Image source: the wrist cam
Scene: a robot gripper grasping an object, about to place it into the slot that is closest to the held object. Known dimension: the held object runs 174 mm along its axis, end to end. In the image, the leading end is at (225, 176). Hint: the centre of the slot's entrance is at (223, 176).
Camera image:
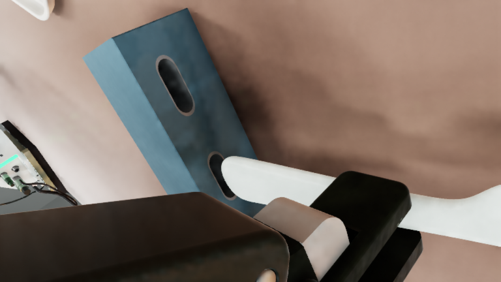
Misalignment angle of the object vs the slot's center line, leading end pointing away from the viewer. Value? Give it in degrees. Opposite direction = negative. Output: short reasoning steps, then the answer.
If it were straight, the object would be seen about 38° from end-on
It's seen about 42° from end-on
Its rear end leans 42 - 38 = 4° away from the viewer, so its leading end points toward the viewer
Answer: -4
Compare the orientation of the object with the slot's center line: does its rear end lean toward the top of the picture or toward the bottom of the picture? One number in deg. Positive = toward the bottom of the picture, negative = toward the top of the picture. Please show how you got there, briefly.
Leading end at (225, 176)
50 mm back along its center line: (316, 193)
If it were straight, that would be at (311, 189)
The difference has a component of 3.3 px toward the bottom of the picture
At about 2.79 px/mm, that's 3.3 / 2.79 = 1.2 mm
Its rear end leans asin(1.2 / 50) = 1° that way, so its leading end points toward the top of the picture
Answer: 1
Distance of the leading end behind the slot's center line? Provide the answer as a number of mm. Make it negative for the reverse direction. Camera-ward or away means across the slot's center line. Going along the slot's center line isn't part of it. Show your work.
Leading end at (225, 176), slot at (223, 176)
Gap along the axis ≈ 8.0 mm
Pushed straight in, it lands at (216, 174)
Its miss has a component of 7.7 px toward the viewer
Scale that way ≈ 1.59 px/mm
Offset = 7.7 / 1.59 = 4.8 mm
Answer: -4.8
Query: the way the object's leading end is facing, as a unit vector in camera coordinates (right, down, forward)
[-0.71, -0.05, 0.70]
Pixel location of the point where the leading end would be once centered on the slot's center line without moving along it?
(233, 177)
